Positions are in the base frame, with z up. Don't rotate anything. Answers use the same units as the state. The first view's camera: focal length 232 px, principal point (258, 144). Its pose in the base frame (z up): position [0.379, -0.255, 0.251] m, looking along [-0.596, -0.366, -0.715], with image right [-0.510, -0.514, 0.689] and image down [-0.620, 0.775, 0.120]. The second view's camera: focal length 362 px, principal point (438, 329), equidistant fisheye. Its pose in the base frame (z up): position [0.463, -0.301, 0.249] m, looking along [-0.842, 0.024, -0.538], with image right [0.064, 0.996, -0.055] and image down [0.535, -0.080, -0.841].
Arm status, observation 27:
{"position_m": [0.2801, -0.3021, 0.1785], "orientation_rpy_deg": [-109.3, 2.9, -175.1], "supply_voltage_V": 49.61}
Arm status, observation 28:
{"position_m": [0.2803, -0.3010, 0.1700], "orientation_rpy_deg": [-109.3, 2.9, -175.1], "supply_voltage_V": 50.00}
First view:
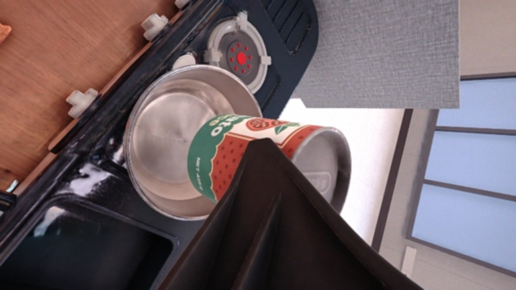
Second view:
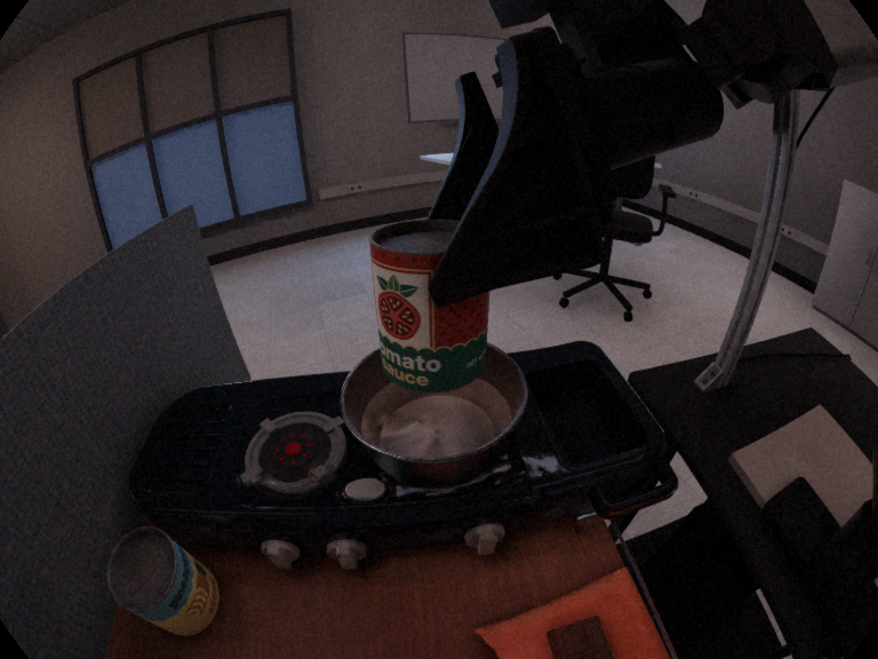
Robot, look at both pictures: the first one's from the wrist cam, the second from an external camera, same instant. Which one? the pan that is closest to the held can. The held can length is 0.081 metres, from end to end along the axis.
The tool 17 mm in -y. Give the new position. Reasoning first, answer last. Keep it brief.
Now at [0.2803, -0.3010, 0.1700]
Move by [0.0000, -0.0170, 0.0000]
x: 0.2803 + 0.0000 = 0.2803
y: -0.3010 - 0.0170 = -0.3180
z: 0.1700 + 0.0000 = 0.1700
Final answer: [0.2803, -0.3180, 0.1700]
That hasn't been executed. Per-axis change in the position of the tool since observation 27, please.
[0.0002, 0.0011, -0.0085]
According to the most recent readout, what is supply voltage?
50.00 V
